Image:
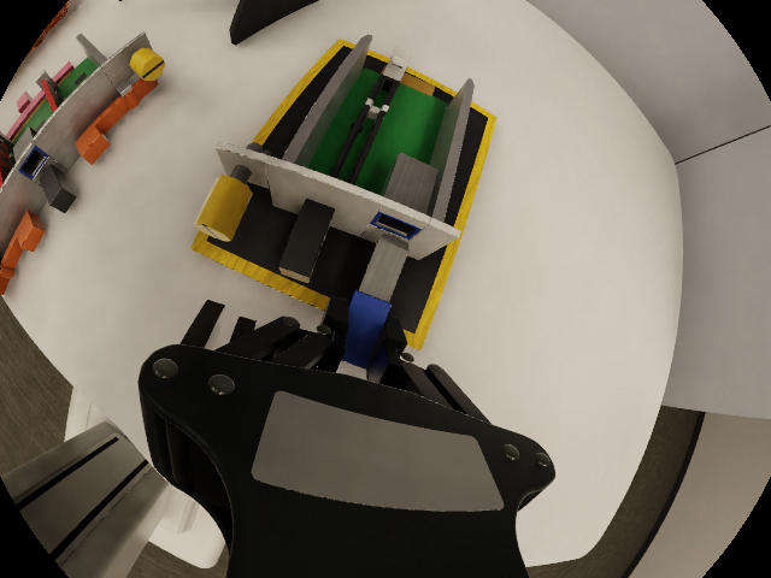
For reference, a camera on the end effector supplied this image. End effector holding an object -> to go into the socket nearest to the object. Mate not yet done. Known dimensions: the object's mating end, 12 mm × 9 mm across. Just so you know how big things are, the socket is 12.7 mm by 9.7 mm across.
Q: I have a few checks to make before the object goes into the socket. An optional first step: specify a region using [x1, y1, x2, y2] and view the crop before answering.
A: [290, 180, 460, 350]
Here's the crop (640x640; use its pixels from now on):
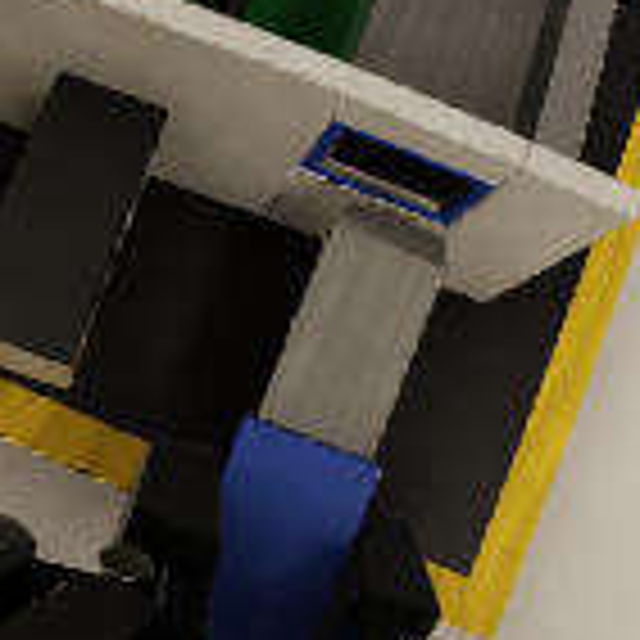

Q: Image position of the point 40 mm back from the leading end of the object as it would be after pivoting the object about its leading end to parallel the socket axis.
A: x=275, y=609

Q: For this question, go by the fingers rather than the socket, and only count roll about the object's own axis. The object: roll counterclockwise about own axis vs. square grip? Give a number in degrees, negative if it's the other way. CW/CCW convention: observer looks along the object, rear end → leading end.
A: +8

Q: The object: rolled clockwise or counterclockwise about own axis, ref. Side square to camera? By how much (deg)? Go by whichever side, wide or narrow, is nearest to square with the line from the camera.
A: clockwise, 3°

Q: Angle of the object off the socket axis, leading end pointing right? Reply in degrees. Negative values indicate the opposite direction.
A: +4

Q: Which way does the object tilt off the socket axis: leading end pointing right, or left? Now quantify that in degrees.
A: right, 4°

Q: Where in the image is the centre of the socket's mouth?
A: x=393, y=176

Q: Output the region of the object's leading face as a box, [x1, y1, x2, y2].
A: [342, 198, 452, 248]

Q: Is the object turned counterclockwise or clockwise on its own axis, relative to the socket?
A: counterclockwise

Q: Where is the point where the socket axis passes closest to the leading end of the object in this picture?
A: x=383, y=209

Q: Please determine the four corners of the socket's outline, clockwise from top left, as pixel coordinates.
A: x=344, y=133, x=474, y=185, x=437, y=216, x=317, y=169

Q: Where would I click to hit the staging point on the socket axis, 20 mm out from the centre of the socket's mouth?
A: x=334, y=362

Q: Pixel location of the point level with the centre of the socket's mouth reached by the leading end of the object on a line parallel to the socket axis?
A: x=405, y=192

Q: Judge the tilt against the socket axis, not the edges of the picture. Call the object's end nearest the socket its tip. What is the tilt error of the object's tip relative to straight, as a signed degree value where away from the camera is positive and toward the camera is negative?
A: -12°

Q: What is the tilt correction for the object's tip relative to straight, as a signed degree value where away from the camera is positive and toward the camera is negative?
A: +12°

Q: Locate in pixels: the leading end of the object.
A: x=395, y=224

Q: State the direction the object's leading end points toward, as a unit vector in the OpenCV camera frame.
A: [0.36, -0.93, -0.01]

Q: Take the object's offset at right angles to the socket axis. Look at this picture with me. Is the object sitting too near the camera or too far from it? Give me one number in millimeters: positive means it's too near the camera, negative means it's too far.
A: -3 mm

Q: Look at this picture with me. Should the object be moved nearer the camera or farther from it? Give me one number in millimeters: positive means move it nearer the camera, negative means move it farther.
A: +3 mm
